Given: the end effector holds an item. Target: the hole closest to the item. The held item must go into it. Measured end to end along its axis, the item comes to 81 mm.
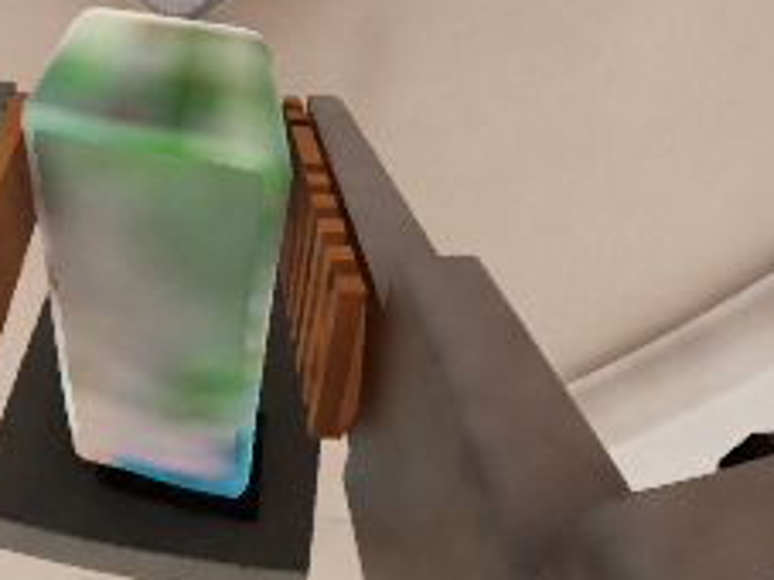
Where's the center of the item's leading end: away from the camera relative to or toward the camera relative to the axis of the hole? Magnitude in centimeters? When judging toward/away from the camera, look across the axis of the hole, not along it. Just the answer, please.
0.03 cm toward
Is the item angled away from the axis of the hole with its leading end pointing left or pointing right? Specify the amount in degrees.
0°
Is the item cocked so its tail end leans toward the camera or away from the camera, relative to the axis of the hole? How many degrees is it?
1° away
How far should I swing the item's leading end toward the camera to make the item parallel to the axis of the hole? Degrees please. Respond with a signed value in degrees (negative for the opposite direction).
-1
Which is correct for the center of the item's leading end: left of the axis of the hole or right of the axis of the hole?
left
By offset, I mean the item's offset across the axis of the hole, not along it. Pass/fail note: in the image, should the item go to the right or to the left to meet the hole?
To the right
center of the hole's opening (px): (185, 454)
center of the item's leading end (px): (168, 432)
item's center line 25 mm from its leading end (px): (166, 359)
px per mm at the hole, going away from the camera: 4.6
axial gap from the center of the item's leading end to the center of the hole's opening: 1.09 cm
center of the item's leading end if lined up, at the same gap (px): (186, 430)
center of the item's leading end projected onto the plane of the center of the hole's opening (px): (169, 456)
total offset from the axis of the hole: 0.31 cm
